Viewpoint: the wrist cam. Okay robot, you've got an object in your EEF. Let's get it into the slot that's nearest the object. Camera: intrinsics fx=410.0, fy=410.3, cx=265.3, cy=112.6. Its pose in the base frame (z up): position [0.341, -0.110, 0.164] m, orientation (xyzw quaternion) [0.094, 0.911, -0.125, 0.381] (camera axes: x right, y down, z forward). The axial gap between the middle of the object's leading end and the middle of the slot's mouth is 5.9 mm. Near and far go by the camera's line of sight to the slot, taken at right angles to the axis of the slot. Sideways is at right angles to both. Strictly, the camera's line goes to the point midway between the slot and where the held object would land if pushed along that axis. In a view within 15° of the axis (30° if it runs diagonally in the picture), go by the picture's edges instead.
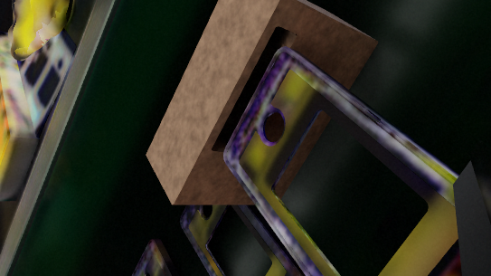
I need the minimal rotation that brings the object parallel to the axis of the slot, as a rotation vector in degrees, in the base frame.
[-1, 0, 0]
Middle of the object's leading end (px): (254, 103)
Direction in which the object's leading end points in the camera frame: [-0.51, -0.53, 0.68]
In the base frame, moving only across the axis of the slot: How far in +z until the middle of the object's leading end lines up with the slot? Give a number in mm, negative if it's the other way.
-2.4
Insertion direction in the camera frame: [-0.51, -0.54, 0.67]
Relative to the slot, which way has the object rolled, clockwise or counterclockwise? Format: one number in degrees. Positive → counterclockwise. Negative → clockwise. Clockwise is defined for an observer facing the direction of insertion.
+1
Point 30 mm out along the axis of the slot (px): (294, 137)
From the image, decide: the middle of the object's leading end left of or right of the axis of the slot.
Left
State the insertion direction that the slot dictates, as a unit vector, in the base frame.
[0.66, -0.75, 0.00]
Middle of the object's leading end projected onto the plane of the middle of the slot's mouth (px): (247, 95)
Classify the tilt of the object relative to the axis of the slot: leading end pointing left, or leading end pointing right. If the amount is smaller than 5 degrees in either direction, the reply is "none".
none
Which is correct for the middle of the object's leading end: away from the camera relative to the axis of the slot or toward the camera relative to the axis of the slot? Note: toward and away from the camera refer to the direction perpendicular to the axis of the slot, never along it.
Toward
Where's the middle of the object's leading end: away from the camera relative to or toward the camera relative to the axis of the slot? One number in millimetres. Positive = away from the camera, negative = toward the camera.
-1.7
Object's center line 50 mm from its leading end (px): (333, 187)
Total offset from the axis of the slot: 2.7 mm
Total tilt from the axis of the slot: 1 degree
